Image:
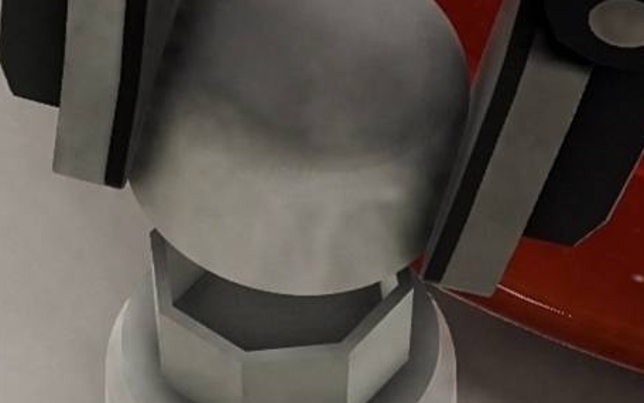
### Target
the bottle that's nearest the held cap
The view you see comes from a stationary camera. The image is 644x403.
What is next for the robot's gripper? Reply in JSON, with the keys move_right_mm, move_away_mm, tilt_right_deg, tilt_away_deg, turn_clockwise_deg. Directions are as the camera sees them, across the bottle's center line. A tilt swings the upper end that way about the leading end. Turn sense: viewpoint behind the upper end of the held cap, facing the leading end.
{"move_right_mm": -1.1, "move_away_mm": -5.0, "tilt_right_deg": -9, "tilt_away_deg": 6, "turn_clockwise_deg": 0}
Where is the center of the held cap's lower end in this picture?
(290, 153)
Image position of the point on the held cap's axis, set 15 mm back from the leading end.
(316, 54)
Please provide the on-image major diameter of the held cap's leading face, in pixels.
338 px
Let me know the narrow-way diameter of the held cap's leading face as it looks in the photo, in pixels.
268 px
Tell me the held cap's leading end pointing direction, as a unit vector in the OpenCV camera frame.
[-0.06, 0.52, 0.85]
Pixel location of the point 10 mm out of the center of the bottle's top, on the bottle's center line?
(279, 191)
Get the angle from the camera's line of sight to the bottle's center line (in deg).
40°
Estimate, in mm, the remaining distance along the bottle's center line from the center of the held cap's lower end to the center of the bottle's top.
9.8 mm
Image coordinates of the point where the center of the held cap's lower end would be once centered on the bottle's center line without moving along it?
(279, 192)
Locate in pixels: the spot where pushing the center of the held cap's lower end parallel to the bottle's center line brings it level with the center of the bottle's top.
(290, 220)
